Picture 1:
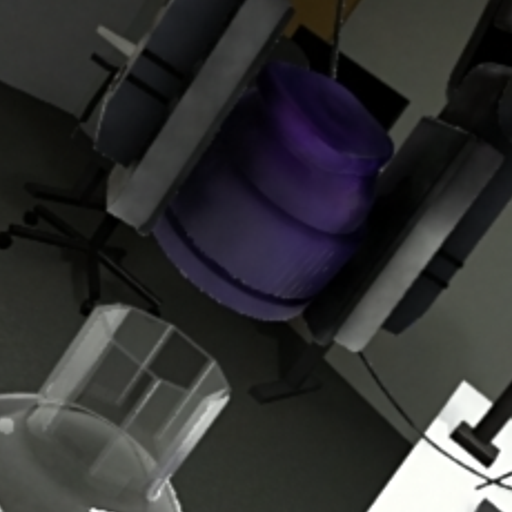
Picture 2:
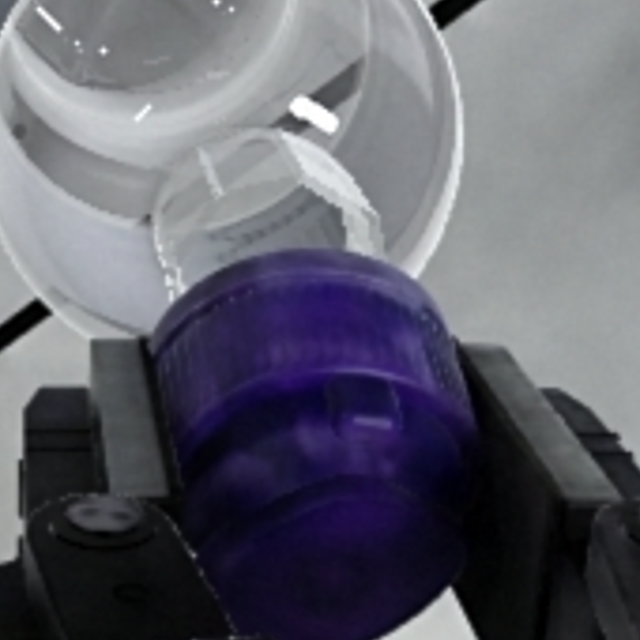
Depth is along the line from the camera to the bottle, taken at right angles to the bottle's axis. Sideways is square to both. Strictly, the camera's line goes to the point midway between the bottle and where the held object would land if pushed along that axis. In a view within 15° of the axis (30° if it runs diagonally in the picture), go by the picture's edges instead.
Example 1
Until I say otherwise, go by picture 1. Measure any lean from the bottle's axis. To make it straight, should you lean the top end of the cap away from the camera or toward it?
away
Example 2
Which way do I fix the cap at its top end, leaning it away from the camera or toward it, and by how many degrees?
Away from the camera, 18°
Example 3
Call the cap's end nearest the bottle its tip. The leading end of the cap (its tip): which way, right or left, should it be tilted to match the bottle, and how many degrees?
Right, 4°
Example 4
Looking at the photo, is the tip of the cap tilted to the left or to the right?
To the left.
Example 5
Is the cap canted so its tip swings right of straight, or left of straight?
Left
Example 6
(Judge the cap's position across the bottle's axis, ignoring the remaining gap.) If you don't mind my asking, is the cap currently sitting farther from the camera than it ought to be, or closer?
closer
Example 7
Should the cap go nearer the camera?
No
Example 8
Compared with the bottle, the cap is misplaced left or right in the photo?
Left
